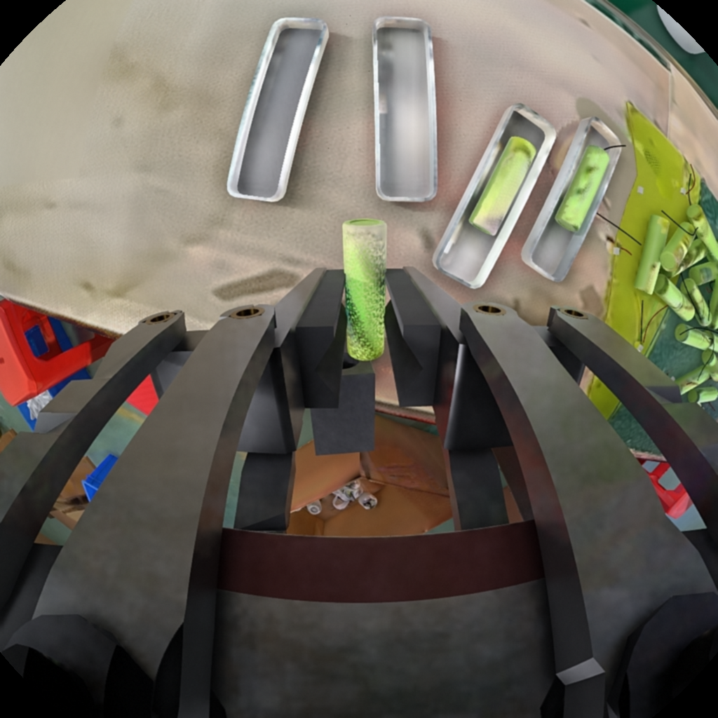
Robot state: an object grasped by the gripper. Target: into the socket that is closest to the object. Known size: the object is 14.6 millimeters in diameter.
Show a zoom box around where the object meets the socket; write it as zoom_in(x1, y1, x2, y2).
zoom_in(290, 220, 480, 410)
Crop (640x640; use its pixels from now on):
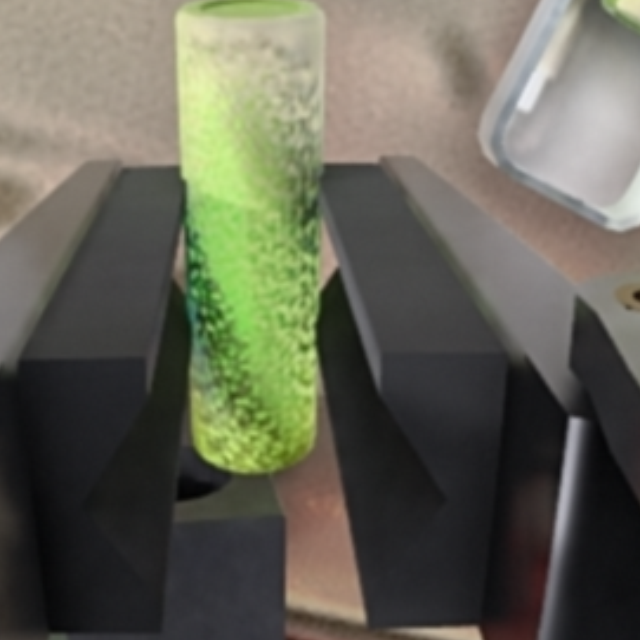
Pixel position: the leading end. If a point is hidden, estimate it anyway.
(254, 440)
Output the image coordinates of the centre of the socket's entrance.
(167, 472)
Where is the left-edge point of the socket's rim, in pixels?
(101, 474)
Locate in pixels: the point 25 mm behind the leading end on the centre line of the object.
(252, 251)
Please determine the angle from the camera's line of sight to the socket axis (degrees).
64°
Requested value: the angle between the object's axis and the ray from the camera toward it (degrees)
56°
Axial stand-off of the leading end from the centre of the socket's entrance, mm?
6.7 mm
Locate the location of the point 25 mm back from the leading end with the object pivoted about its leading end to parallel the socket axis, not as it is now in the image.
(252, 238)
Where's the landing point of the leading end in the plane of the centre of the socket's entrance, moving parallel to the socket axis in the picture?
(254, 490)
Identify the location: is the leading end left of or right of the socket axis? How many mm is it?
right, 10.9 mm
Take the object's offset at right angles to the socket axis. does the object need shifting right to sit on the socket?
no
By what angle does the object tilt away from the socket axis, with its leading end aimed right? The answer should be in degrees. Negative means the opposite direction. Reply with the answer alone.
+1
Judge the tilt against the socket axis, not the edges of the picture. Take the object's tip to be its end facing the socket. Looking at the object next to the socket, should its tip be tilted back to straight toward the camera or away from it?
Its tip should be tilted back toward the camera.
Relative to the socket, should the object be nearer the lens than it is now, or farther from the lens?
Farther
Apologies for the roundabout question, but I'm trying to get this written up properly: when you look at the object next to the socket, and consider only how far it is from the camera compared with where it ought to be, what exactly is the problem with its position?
It's too close to the camera
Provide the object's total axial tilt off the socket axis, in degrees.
10°
